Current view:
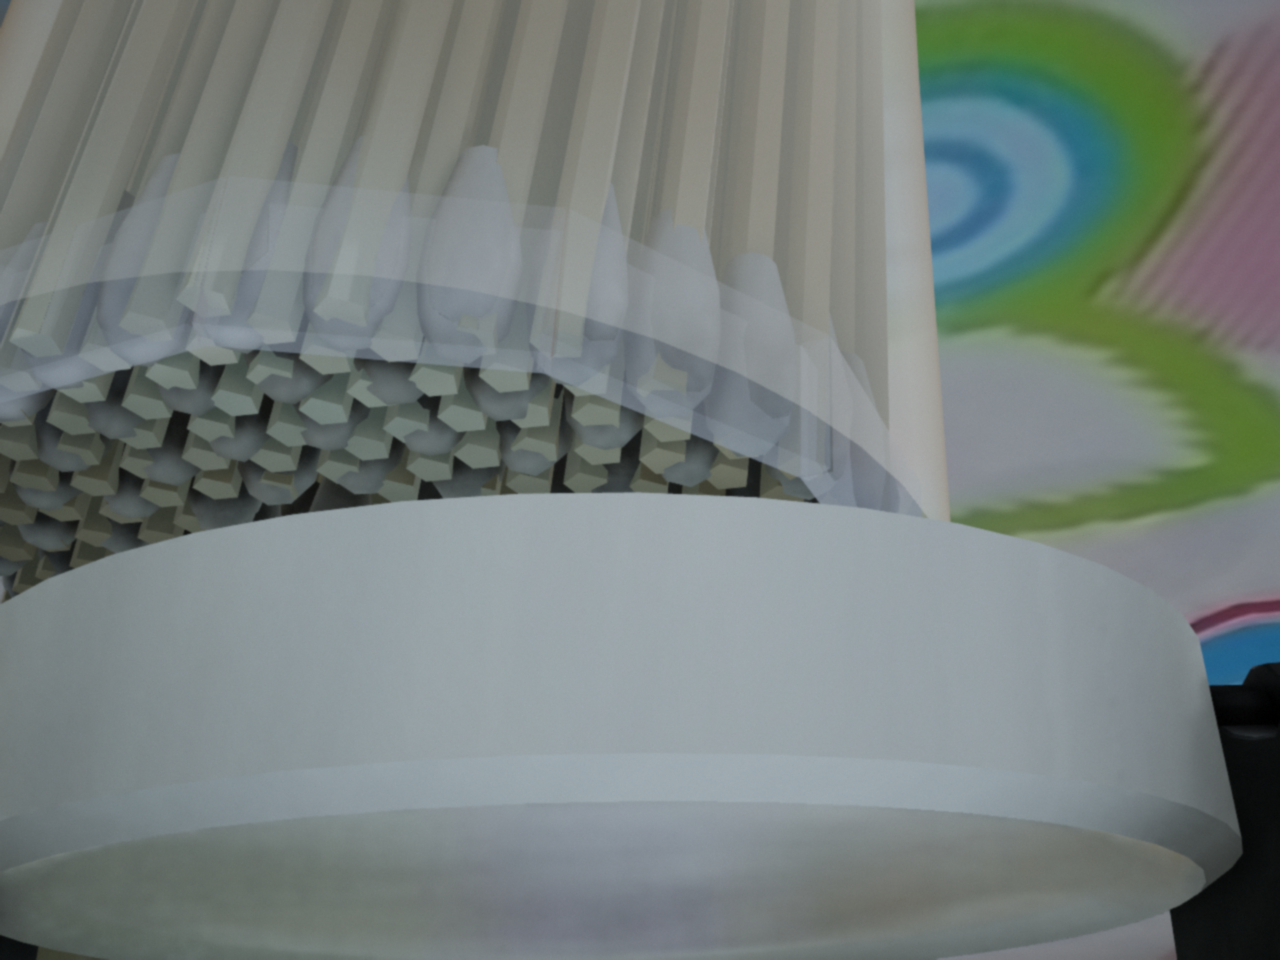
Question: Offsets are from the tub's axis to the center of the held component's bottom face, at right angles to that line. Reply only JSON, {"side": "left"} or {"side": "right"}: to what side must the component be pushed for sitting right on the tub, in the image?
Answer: {"side": "left"}
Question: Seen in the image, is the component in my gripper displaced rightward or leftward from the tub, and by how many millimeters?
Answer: Rightward, 9 mm
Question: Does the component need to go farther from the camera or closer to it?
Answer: Farther from the camera, by 3 mm.
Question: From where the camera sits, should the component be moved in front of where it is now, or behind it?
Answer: behind
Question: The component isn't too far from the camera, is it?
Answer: No, it isn't.
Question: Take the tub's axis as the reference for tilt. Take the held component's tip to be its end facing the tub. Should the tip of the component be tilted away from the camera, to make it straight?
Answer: Yes
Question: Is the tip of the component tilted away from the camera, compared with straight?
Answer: No
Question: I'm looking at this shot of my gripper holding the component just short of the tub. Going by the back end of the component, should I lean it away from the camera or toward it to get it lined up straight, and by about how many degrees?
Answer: Toward the camera, 4.9°
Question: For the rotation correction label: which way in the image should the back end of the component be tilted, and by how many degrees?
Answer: Left, 5.5°
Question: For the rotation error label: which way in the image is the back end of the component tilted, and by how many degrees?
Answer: Right, 5.5°
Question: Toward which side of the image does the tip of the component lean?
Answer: Left
